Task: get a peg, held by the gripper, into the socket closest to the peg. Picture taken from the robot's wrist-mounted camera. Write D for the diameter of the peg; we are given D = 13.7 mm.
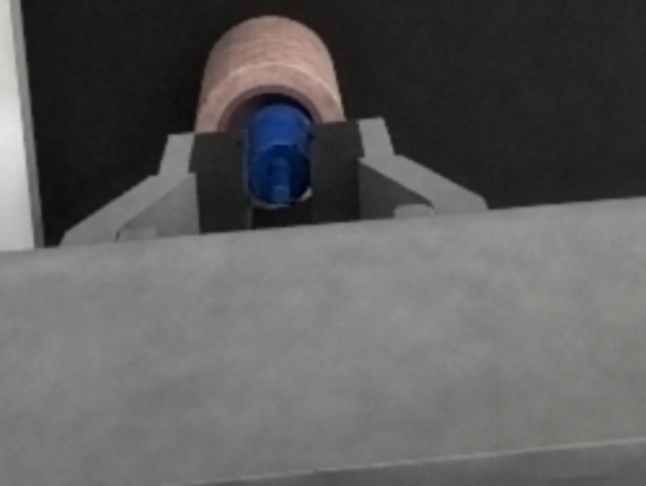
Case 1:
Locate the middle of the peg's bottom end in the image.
(278, 135)
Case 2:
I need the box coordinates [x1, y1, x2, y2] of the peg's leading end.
[245, 103, 312, 167]
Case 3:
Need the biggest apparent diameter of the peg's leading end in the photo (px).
68 px
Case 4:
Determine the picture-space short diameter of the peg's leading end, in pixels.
63 px
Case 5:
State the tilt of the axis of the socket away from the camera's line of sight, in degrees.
26°
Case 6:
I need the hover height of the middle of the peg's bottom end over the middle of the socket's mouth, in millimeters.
3.6 mm
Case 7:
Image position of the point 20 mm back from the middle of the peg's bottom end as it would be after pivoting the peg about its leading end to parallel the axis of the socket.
(281, 187)
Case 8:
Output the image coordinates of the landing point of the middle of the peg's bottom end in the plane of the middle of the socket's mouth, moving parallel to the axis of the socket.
(278, 127)
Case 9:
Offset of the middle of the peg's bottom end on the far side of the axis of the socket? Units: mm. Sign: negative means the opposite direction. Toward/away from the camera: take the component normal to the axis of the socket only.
-2.0
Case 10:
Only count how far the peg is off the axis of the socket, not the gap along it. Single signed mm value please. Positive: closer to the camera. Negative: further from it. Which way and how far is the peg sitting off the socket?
2.0
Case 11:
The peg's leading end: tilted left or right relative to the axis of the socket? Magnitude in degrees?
right, 1°
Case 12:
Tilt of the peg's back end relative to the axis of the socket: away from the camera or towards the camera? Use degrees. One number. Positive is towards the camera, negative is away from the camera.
-1
